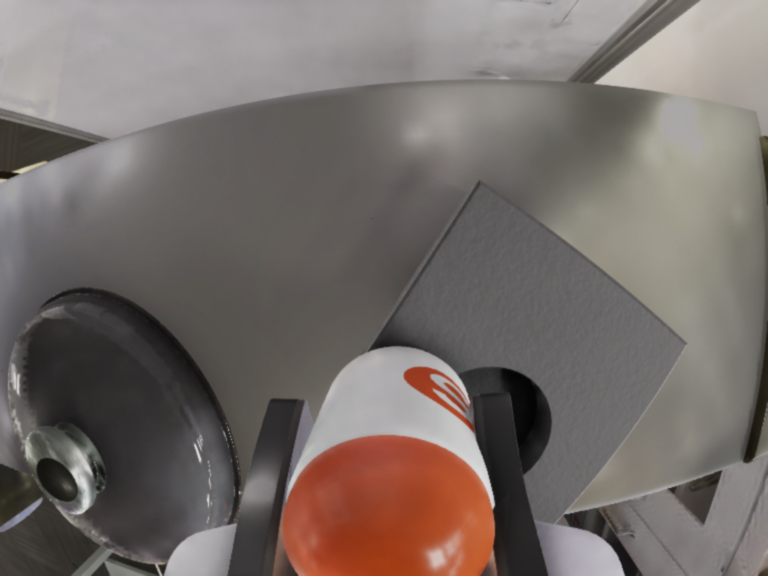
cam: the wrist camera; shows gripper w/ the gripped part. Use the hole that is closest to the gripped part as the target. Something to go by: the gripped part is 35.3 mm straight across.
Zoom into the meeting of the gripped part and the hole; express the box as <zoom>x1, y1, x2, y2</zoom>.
<zoom>170, 126, 620, 576</zoom>
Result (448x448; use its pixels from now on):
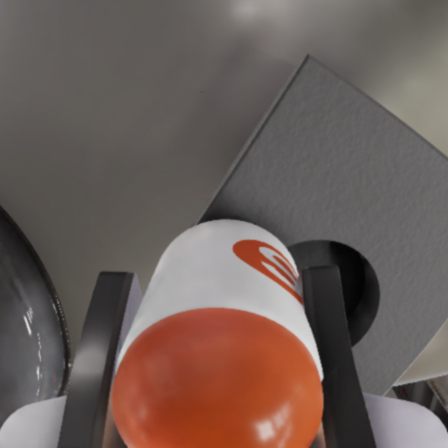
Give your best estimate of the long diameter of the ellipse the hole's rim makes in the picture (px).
140 px
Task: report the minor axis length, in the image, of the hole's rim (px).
120 px
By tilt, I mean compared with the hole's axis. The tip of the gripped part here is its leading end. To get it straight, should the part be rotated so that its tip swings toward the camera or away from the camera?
Toward the camera
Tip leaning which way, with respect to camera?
Away from the camera.
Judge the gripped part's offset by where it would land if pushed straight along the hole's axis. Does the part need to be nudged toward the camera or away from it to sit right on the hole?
Away from it
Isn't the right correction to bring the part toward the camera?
No
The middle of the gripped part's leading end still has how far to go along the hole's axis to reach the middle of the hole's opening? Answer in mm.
1 mm
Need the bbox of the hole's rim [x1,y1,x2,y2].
[243, 239, 379, 364]
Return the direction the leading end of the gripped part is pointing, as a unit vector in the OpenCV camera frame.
[0.06, -0.05, 1.00]
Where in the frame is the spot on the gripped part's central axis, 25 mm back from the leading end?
(223, 333)
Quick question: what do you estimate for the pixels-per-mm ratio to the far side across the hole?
3.4
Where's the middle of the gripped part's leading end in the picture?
(226, 286)
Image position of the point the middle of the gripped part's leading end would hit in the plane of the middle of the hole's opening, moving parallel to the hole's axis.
(226, 285)
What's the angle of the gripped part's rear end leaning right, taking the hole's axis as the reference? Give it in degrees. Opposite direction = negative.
0
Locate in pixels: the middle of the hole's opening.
(313, 306)
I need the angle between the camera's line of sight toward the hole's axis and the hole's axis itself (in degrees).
29°
